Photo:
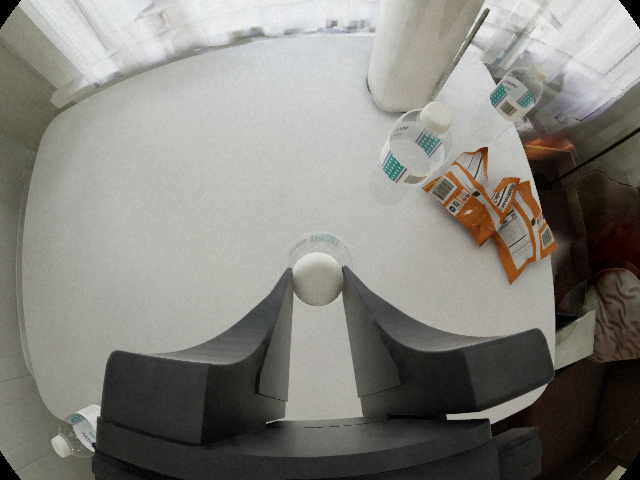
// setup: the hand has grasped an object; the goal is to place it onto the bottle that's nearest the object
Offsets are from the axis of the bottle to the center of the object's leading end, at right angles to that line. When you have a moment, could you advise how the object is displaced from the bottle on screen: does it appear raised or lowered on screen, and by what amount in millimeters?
Lowered, 8.9 mm
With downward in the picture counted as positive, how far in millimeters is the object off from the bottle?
+8.9 mm
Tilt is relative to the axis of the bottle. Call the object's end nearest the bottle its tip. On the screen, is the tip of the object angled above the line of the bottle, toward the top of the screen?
Yes
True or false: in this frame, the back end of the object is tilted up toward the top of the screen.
False
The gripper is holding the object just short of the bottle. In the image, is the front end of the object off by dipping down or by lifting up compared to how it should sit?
up
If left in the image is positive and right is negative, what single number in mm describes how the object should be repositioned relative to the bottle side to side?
-1.7 mm
